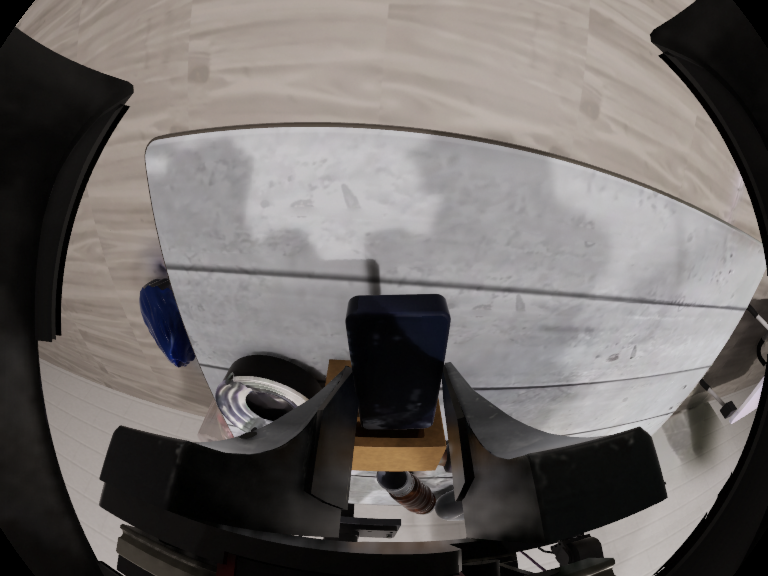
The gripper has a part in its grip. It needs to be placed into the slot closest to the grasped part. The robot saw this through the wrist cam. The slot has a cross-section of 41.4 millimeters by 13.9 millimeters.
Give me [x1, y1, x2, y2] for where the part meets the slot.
[290, 250, 550, 510]
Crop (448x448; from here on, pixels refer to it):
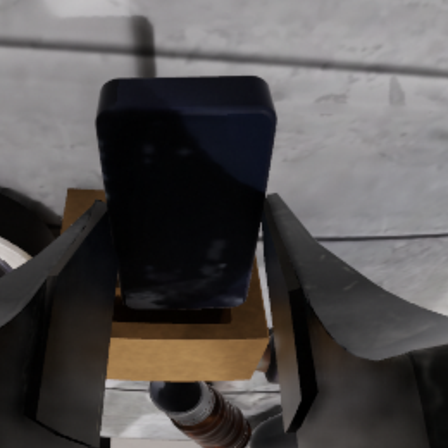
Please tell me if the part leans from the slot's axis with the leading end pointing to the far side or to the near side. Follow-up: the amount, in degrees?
4 degrees to the far side
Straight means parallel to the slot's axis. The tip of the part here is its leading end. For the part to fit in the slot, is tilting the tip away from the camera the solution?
No
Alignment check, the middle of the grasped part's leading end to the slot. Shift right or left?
Left
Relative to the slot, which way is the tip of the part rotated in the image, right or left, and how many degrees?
Right, 5 degrees
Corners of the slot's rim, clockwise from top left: (109,287), (228,290), (232,323), (107,321)
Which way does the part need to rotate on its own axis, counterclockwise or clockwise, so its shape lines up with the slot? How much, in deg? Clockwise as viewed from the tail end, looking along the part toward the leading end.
1 degree counterclockwise
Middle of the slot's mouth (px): (170,306)
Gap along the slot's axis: 5 mm
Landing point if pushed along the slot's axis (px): (182,301)
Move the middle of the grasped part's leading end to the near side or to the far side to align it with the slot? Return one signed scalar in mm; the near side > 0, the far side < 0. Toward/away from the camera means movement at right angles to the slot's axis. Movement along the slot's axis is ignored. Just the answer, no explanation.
3
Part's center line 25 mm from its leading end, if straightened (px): (192,249)
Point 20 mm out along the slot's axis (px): (175,273)
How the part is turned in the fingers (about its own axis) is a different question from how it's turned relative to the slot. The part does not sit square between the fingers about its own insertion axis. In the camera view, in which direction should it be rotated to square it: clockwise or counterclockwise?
Clockwise
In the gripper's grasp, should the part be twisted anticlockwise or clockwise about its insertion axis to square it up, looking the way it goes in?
Clockwise
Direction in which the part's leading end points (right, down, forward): [0.02, 0.82, 0.58]
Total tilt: 6 degrees
